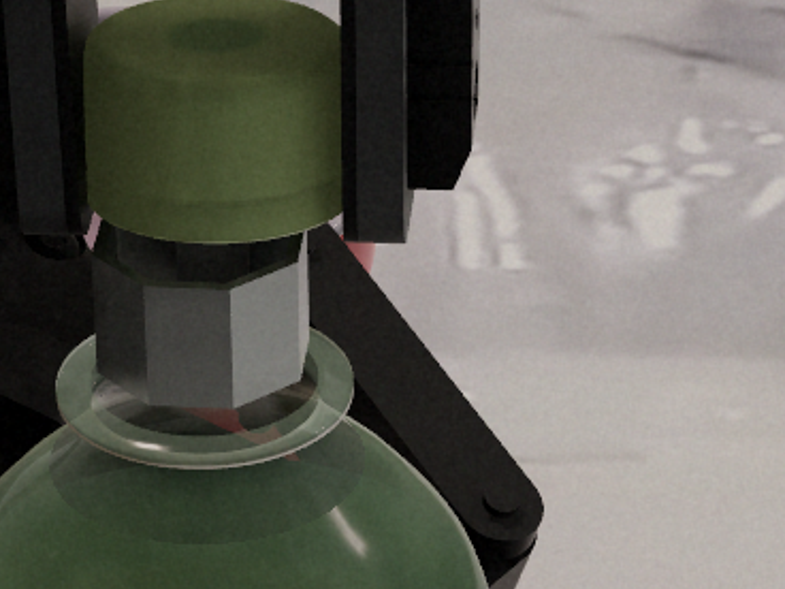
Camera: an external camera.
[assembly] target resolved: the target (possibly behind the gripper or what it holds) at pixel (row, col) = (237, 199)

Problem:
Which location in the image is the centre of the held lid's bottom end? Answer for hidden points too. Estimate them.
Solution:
(220, 191)

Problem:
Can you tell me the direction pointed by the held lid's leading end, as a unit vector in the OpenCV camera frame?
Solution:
[-0.02, 0.89, 0.46]

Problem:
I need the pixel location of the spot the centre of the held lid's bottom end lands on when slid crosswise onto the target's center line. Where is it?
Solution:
(198, 217)

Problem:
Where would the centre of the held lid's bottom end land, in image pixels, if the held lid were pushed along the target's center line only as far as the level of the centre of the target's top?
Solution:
(221, 210)

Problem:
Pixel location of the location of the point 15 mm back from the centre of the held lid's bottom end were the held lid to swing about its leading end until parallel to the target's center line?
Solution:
(216, 67)

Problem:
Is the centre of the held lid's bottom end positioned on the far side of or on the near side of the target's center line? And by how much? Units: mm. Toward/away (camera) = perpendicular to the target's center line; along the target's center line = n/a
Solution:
far side, 5.8 mm

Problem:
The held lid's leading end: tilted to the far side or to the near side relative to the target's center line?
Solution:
near side

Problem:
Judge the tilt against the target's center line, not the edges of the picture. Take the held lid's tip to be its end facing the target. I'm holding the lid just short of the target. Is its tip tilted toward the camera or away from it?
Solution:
Toward the camera.
